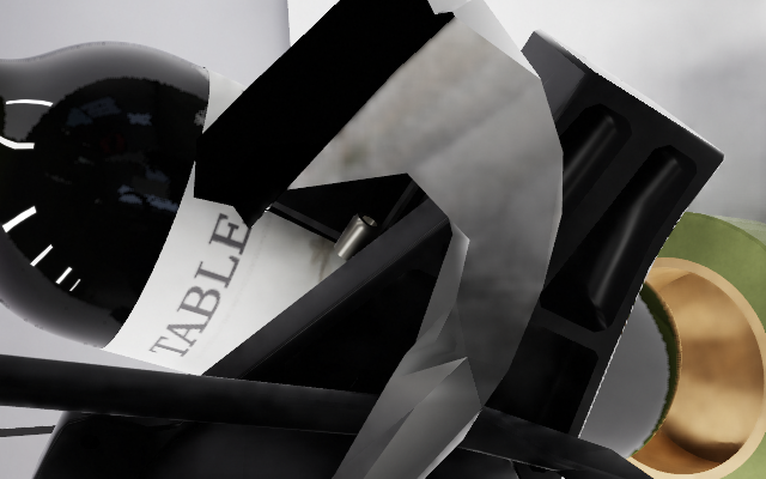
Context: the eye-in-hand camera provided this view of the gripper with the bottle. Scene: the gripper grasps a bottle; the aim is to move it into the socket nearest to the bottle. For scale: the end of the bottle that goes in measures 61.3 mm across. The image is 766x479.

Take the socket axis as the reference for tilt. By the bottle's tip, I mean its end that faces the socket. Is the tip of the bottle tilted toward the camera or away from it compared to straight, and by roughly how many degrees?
Toward the camera, 2.4°

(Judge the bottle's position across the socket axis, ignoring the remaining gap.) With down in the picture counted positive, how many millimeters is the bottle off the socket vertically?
-1 mm

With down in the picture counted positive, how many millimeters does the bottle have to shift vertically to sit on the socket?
1 mm

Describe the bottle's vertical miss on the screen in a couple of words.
Too far up

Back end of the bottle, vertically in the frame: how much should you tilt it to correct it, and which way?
17.1°, down

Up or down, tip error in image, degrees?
Down 17.1°

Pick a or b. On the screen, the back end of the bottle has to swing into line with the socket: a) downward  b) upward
a

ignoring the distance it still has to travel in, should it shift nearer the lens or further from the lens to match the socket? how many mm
nearer the lens, 3 mm

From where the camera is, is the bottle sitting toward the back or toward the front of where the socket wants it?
back

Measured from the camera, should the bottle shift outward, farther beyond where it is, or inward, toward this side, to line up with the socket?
Inward
